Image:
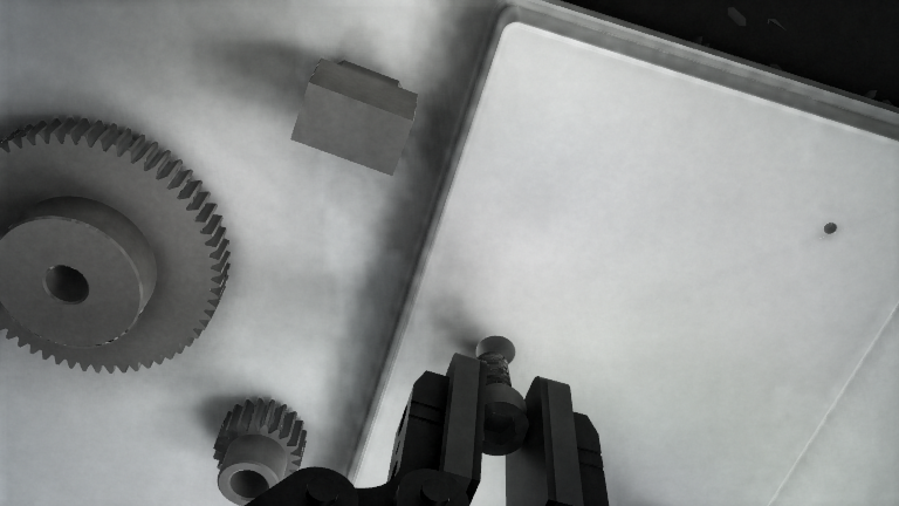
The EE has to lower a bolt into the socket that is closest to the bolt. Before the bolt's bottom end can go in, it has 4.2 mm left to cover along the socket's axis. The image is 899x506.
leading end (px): (490, 367)
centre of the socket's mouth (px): (495, 352)
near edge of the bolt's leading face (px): (489, 350)
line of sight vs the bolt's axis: 27 degrees
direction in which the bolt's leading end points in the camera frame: [-0.02, -0.33, 0.94]
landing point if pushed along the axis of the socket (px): (490, 356)

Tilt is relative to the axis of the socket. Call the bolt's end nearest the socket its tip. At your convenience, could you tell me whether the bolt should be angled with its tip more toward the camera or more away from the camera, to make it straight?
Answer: Toward

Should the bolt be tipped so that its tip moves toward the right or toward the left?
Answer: Its tip should move toward the right.

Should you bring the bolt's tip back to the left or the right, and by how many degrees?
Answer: The right, 3°

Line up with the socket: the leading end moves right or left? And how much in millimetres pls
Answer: 1.3 mm right

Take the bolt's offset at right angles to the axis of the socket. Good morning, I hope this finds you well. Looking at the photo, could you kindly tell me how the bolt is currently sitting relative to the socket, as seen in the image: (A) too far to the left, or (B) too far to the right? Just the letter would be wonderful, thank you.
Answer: A
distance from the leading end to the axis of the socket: 1.8 mm
